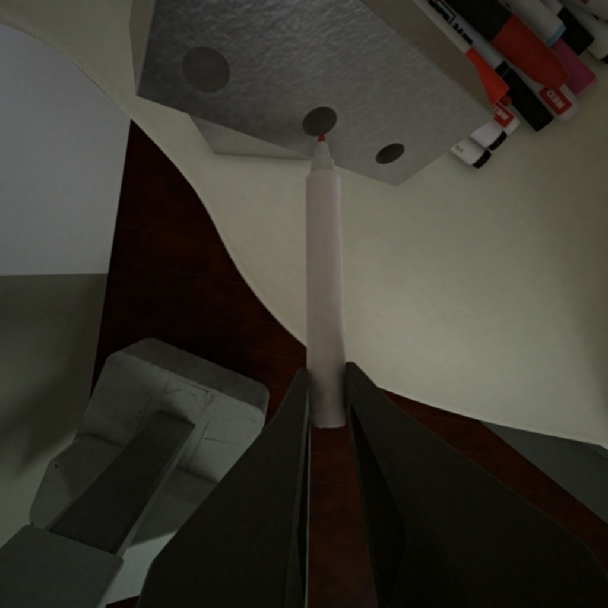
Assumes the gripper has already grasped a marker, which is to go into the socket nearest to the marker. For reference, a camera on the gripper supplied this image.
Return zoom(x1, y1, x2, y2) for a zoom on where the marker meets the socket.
zoom(200, 90, 390, 280)
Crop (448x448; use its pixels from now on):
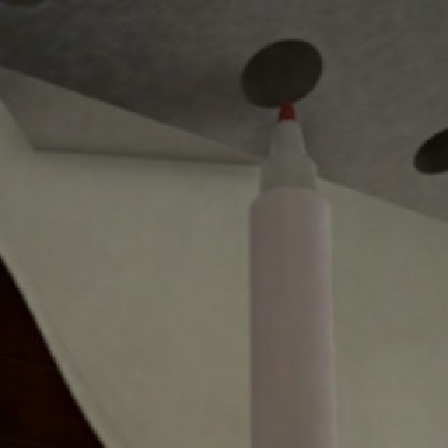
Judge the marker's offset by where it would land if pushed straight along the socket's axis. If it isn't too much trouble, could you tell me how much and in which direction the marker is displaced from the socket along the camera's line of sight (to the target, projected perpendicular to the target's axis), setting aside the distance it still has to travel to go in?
3.4 mm away from the camera
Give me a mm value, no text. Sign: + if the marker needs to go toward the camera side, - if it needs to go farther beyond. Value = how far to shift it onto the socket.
3.4
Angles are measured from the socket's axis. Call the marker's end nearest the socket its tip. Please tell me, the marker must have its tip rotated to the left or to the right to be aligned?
To the left.
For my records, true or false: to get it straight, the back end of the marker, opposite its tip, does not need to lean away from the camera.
False
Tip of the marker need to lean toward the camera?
Yes
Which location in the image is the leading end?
(286, 103)
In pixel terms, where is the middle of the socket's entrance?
(281, 75)
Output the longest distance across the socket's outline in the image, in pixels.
87 px
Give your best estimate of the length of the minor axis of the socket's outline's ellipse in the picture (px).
63 px
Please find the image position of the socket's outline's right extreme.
(322, 60)
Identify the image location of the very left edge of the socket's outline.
(241, 90)
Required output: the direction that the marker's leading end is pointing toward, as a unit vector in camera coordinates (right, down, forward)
[0.00, -0.98, 0.22]
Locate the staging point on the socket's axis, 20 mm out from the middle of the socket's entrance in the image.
(304, 167)
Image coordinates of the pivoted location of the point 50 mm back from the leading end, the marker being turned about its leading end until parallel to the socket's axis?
(346, 341)
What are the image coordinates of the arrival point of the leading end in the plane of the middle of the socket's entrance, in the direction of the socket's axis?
(283, 89)
